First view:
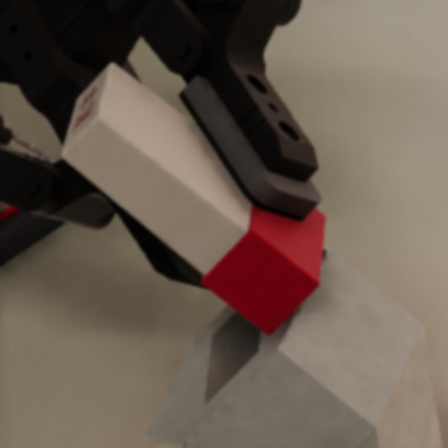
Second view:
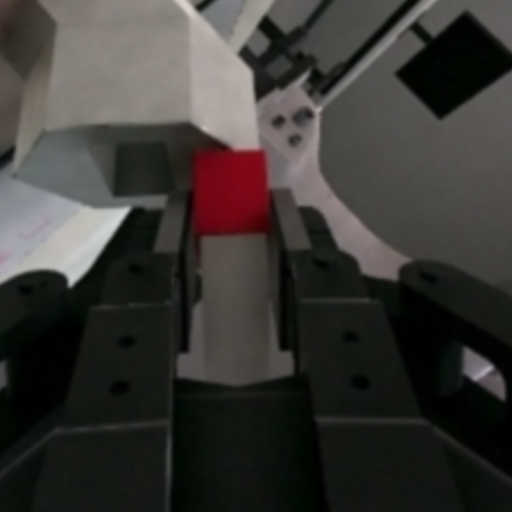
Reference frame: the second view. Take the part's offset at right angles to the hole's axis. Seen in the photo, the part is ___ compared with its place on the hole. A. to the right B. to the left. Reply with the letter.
A
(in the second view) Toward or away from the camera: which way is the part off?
Away from the camera
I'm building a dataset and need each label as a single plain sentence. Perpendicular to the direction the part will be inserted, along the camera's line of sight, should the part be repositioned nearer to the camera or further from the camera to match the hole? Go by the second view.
It should be repositioned nearer to the camera.
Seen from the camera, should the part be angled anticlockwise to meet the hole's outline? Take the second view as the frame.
Yes
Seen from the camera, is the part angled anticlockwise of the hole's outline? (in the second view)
No
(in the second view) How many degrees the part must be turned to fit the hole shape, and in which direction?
2° counterclockwise
